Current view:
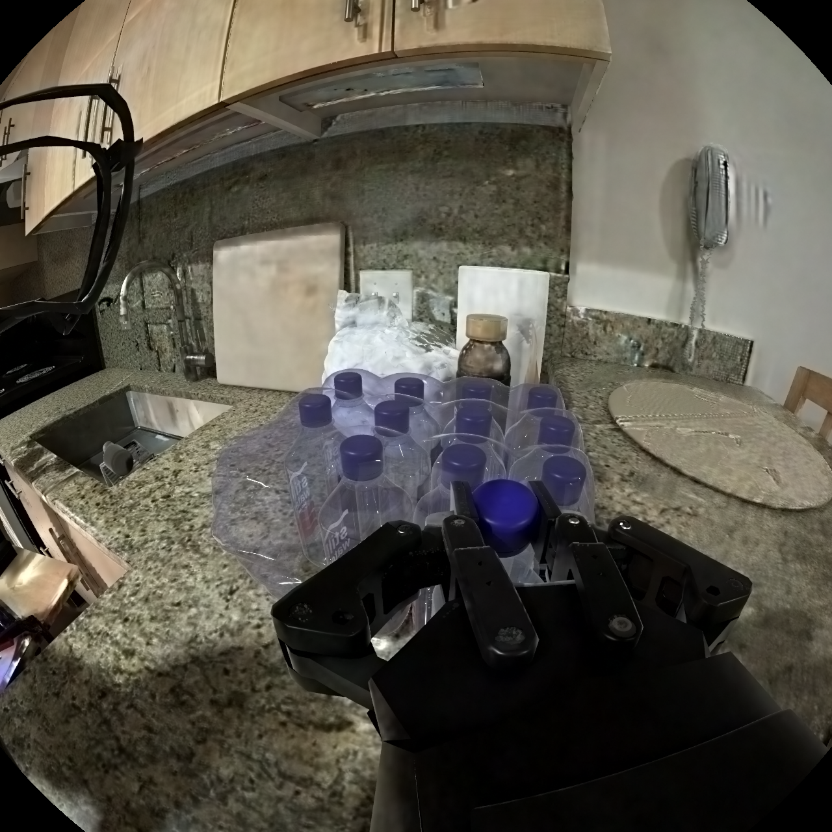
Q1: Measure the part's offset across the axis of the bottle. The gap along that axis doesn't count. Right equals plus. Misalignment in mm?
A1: -7 mm

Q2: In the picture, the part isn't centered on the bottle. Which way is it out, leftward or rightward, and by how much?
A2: Leftward, 7 mm

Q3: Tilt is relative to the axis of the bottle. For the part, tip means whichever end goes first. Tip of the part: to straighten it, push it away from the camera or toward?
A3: Toward
